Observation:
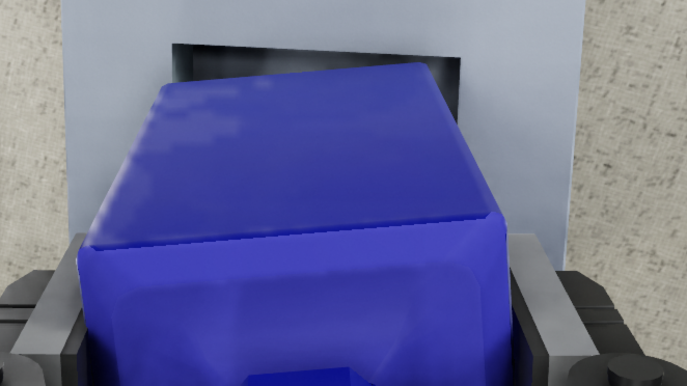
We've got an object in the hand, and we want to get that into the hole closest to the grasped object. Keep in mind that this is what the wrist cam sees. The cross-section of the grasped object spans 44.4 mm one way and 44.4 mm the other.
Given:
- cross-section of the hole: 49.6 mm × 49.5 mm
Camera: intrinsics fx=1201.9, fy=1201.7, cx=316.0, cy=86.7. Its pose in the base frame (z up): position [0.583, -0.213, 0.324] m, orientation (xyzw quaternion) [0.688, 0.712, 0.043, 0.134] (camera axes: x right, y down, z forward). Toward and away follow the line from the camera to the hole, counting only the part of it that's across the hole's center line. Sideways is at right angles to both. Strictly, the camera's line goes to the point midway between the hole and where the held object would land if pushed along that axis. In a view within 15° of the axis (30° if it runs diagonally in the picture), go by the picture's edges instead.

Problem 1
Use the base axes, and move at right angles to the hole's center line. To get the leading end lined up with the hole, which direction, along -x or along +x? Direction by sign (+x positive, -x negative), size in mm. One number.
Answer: +0.1

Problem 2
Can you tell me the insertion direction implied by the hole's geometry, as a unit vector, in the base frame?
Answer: [0.00, 0.00, -1.00]

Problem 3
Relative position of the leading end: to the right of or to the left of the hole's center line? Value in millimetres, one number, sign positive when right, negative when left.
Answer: -0.2

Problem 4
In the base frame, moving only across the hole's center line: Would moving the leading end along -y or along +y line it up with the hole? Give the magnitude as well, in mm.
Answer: +y, 0.2 mm

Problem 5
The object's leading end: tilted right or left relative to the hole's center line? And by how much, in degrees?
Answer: Left, 7.1°

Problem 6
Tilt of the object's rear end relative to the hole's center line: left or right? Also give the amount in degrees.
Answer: Right, 7.1°

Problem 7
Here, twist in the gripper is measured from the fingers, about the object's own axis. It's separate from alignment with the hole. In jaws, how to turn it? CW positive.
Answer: +4.9°

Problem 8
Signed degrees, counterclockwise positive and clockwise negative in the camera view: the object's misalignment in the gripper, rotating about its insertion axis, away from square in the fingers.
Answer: 4.9°

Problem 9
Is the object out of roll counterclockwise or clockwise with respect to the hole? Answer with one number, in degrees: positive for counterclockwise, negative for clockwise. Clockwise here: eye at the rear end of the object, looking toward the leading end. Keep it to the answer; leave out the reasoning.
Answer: +5.9

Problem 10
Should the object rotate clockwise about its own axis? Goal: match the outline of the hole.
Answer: Yes

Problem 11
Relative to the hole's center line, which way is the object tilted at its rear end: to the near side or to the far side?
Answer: Near side

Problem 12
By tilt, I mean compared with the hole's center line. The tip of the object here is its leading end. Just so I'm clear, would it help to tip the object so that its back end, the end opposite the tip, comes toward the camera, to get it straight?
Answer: No

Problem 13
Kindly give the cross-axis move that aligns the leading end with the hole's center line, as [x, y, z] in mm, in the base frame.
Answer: [0.1, 0.2, 0.0]
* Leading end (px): (305, 199)
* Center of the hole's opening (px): (311, 188)
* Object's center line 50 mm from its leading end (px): (307, 321)
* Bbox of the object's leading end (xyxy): [159, 60, 444, 332]
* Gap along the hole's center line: 6.3 mm
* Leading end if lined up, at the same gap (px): (306, 200)
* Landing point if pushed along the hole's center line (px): (310, 187)
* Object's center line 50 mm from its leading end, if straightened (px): (251, 330)
